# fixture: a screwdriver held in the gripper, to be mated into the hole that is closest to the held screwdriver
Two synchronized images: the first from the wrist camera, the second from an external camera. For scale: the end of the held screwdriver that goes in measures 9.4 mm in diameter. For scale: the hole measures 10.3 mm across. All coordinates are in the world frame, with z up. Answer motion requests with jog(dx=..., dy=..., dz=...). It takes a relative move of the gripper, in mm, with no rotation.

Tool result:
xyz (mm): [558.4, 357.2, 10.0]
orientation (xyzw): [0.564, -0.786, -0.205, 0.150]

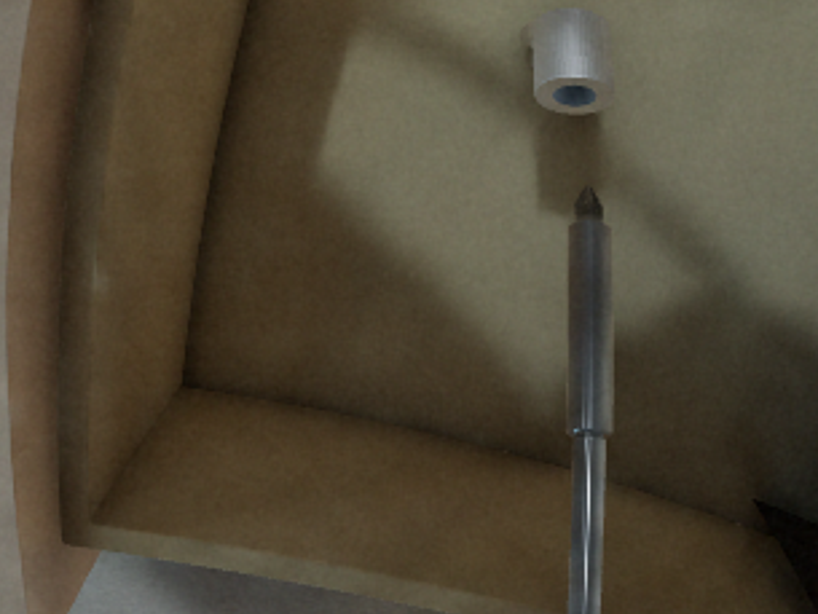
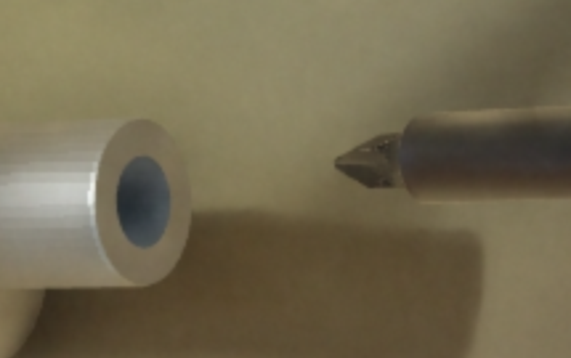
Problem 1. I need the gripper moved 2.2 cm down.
jog(dx=0.0, dy=0.0, dz=-22.0)
